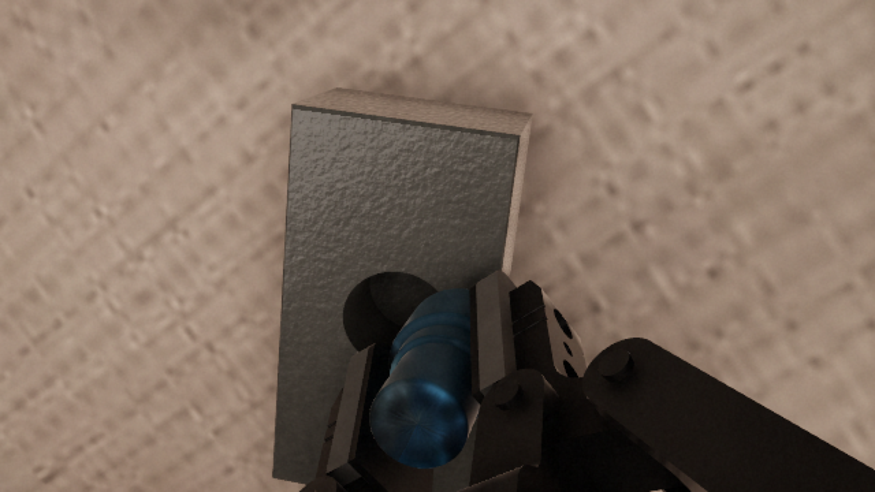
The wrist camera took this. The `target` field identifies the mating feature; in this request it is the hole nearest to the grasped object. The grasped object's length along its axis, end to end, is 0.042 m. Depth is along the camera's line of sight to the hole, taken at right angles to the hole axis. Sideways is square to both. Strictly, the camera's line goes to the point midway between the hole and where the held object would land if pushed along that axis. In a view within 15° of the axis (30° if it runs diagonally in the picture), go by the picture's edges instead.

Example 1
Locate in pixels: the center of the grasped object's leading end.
(463,338)

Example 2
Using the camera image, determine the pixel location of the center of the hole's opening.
(396,321)

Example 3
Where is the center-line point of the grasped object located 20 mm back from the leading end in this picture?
(446,375)

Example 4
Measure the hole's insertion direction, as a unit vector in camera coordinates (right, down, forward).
[0.18, -0.28, 0.94]

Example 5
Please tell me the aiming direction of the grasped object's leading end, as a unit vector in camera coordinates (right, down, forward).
[0.19, -0.26, 0.95]

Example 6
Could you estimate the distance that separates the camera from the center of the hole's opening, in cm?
20.1 cm

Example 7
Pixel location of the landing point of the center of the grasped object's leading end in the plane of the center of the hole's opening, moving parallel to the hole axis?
(471,319)

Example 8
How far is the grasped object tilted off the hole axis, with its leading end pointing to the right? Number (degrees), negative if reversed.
1.2

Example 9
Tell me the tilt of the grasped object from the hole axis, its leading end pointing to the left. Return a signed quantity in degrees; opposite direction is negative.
-1.2

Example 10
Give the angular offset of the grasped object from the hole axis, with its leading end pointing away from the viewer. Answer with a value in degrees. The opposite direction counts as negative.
1.1

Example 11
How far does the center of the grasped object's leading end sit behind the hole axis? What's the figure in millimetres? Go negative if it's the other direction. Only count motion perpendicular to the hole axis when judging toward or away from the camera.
-9
